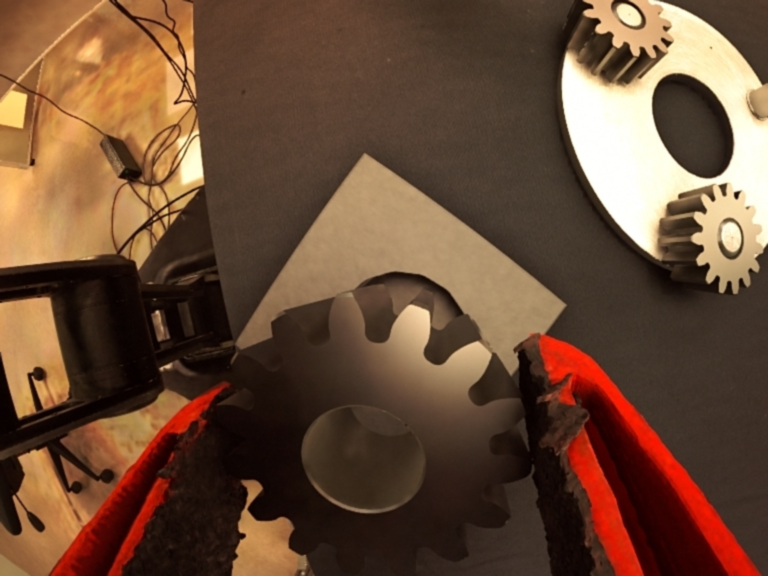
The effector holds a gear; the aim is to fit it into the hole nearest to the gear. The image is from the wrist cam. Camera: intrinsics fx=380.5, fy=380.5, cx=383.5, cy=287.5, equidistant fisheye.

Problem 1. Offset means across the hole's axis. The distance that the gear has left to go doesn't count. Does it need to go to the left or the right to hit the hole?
left

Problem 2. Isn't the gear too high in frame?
Yes

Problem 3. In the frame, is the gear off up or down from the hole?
up
